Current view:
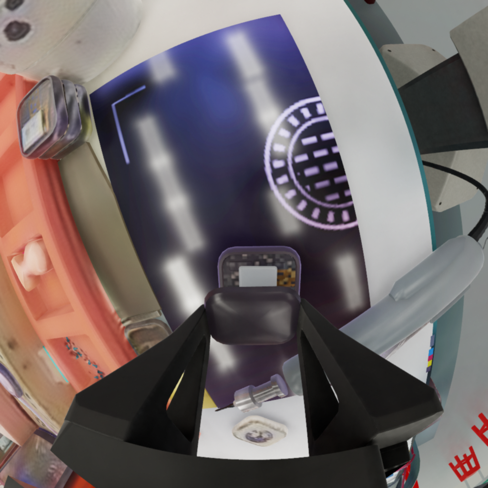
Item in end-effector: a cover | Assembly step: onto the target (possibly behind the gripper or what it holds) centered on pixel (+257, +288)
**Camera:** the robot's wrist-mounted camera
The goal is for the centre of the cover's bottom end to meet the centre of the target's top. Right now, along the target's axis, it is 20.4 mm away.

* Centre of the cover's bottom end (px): (252, 316)
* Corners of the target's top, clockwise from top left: (238, 267), (277, 267), (276, 308), (239, 308)
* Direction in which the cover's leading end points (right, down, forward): [0.03, -0.45, 0.89]
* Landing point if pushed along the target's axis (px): (253, 296)
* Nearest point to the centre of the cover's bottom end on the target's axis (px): (257, 307)

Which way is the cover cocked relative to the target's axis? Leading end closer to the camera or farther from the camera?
Closer

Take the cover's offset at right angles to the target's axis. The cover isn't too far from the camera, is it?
Yes, it is.

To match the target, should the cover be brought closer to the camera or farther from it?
Closer
